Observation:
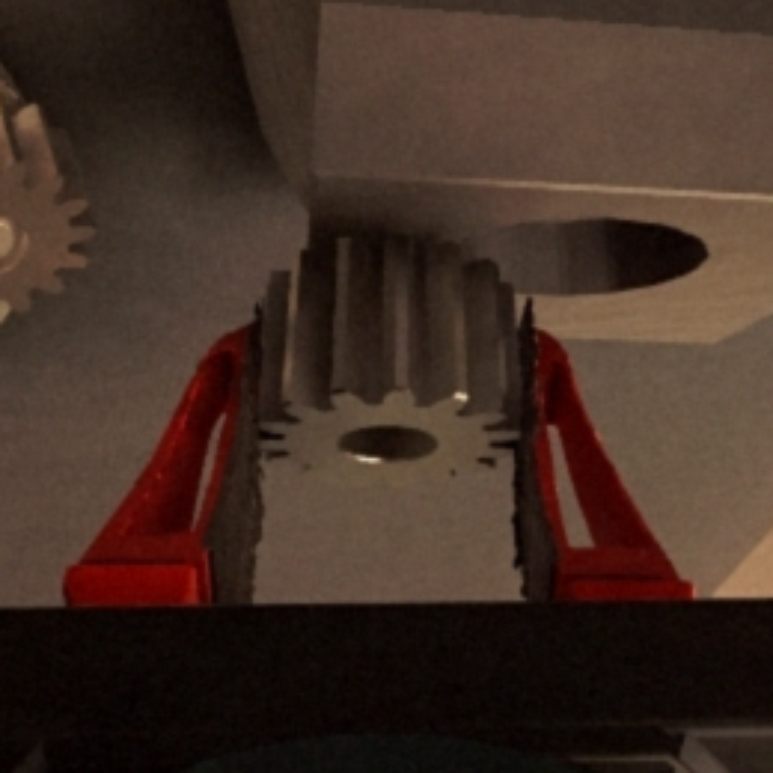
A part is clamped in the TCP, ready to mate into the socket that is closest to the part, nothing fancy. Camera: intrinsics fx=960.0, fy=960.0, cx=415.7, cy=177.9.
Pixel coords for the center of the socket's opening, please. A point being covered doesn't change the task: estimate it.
(570, 261)

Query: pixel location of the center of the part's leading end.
(388, 298)

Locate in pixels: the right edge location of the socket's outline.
(706, 260)

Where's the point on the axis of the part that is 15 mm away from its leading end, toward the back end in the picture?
(387, 381)

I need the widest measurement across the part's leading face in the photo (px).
250

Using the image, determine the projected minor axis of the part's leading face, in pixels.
121

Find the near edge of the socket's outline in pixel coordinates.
(583, 217)

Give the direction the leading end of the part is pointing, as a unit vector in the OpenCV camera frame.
[-0.01, -0.81, 0.58]

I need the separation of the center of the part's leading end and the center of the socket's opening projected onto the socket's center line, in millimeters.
7

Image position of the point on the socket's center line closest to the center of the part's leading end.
(572, 301)

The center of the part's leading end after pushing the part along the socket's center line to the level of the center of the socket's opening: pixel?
(389, 258)

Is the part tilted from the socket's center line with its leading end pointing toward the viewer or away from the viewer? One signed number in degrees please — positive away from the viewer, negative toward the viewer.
+14

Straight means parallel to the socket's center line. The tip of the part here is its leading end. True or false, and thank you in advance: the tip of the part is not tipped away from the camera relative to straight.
False

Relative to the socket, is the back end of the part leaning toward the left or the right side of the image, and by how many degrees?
Toward the right side, 2 degrees

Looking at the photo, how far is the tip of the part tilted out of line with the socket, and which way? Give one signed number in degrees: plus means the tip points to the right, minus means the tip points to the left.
-2°

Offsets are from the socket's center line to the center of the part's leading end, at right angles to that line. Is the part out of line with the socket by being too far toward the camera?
Yes

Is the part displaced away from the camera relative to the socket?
No

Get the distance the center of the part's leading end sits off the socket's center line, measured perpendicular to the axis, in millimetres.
31
